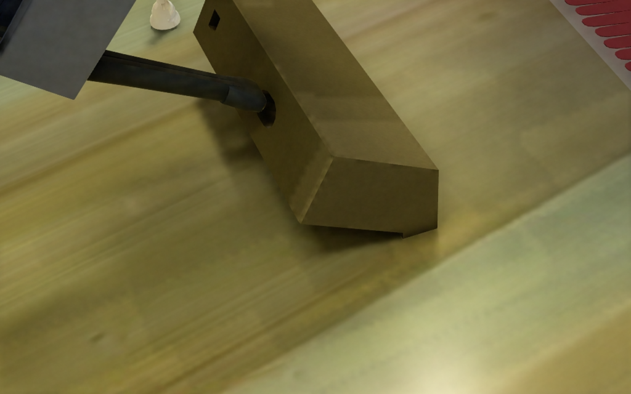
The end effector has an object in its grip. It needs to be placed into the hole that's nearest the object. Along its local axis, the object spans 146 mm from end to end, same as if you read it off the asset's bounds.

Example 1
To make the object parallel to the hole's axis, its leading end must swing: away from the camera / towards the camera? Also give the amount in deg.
0.6° towards

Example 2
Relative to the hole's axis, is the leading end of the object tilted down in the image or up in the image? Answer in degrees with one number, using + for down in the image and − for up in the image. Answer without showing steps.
1.0

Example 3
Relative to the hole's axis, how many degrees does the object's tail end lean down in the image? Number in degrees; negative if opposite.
-1.0

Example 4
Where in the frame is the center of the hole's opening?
(265, 108)

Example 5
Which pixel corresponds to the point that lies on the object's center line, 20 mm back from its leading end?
(201, 86)

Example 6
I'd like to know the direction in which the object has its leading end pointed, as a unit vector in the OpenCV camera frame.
[0.84, 0.10, 0.54]

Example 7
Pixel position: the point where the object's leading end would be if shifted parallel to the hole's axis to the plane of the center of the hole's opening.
(268, 98)

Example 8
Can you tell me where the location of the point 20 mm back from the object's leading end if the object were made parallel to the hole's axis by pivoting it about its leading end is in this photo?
(200, 87)

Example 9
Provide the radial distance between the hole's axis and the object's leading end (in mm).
3.3
